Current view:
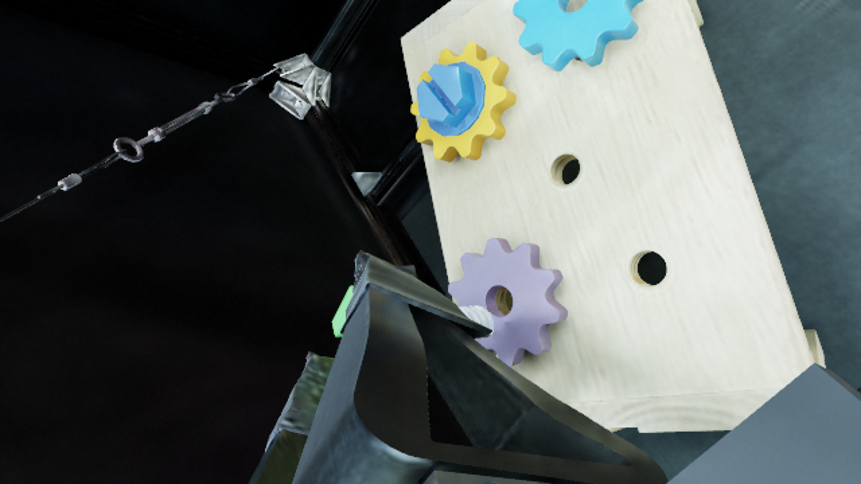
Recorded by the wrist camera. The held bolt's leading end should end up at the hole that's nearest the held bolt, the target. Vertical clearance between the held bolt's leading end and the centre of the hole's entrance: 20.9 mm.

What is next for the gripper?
Swing the held bolt's back end 3° toward the bottom of the picture and 3° nearer to the camera, pivoting on its leading end. Shift the held bolt 8 mm toward the top of the picture and 5 mm further from the camera. Then push it straight in.
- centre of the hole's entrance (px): (498, 301)
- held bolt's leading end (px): (484, 322)
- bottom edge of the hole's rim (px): (501, 317)
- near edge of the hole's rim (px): (512, 298)
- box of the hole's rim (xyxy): [485, 285, 512, 317]
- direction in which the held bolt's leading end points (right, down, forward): [0.68, 0.08, 0.73]
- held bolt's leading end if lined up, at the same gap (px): (470, 304)
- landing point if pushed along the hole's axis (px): (511, 318)
